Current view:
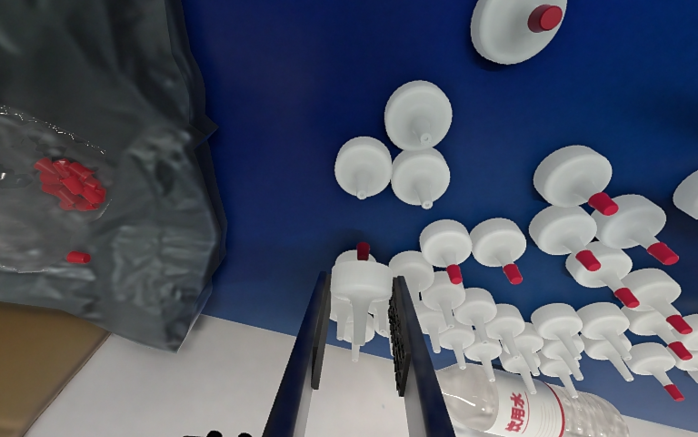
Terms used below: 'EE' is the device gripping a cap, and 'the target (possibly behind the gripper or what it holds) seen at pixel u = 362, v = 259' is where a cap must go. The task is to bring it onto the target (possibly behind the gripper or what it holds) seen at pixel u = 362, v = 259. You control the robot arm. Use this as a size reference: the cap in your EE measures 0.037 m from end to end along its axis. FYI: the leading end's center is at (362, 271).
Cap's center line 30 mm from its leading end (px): (359, 329)
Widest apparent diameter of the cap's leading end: 60 px
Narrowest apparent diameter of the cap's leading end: 19 px
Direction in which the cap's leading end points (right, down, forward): [0.06, -0.87, 0.48]
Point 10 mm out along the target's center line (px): (362, 271)
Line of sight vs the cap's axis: 72°
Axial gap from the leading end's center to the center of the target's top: 9.6 mm
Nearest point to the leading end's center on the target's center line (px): (362, 271)
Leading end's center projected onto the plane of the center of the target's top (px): (362, 258)
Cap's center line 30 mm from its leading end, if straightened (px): (359, 318)

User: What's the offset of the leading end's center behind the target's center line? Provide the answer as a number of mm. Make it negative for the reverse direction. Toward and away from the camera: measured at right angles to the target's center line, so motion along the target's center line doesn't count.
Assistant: -0.2

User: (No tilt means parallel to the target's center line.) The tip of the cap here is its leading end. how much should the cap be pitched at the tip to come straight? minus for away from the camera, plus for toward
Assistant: -25°
